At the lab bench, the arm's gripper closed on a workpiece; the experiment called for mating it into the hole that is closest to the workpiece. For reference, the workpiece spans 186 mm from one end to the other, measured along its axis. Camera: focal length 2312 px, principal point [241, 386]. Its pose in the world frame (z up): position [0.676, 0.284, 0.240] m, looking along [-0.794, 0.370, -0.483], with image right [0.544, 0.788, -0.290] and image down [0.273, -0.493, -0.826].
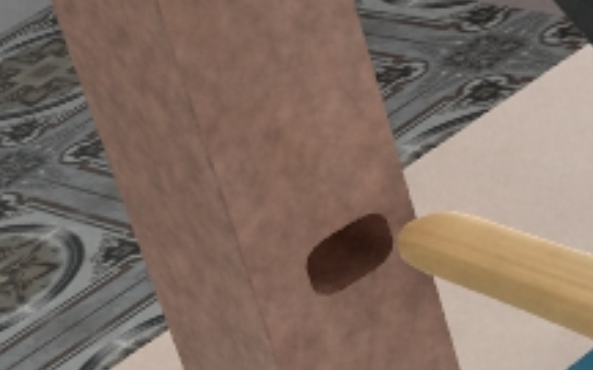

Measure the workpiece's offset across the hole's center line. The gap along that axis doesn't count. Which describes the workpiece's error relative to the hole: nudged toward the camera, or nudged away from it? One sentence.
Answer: It's nudged away from the camera.
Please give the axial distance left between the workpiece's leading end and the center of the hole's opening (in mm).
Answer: 6.7
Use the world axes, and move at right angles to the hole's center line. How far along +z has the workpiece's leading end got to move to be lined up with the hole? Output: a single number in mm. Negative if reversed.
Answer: -2.1
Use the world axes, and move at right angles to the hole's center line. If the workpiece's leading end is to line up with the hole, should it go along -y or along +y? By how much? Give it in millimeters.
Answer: 5.8 mm -y
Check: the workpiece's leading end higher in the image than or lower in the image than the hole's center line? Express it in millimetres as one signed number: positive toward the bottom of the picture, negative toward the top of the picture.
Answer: -5.6
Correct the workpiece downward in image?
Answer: Yes
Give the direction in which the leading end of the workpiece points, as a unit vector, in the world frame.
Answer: [-1.00, -0.01, 0.01]
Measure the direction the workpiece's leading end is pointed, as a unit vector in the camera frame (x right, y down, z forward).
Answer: [-0.56, -0.27, 0.78]
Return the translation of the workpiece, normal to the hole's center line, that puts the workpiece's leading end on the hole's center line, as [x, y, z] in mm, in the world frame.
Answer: [0.0, -5.8, -2.1]
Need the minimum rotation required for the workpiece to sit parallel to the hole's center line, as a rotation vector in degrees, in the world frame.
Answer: [0, 0, -1]
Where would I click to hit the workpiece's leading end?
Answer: [411, 230]
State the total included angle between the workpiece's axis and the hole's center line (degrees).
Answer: 1
